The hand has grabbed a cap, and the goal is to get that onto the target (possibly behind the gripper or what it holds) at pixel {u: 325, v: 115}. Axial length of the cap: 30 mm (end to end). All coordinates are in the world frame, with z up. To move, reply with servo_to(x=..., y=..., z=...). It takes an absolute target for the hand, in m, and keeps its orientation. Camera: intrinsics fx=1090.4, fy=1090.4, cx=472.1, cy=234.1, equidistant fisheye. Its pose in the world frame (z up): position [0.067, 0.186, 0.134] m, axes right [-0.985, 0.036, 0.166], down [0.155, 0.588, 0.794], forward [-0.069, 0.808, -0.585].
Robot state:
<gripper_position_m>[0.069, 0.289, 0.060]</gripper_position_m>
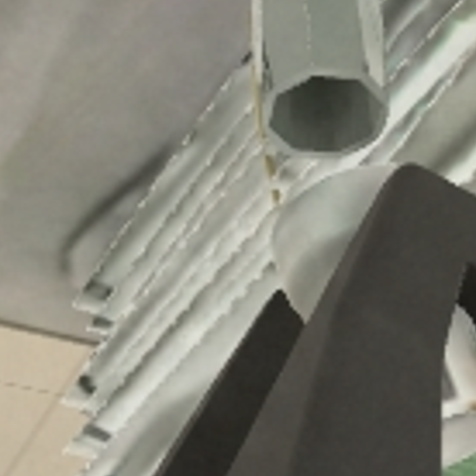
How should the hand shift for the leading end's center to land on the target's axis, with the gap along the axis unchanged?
servo_to(x=0.070, y=0.288, z=0.060)
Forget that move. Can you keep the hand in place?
servo_to(x=0.069, y=0.289, z=0.060)
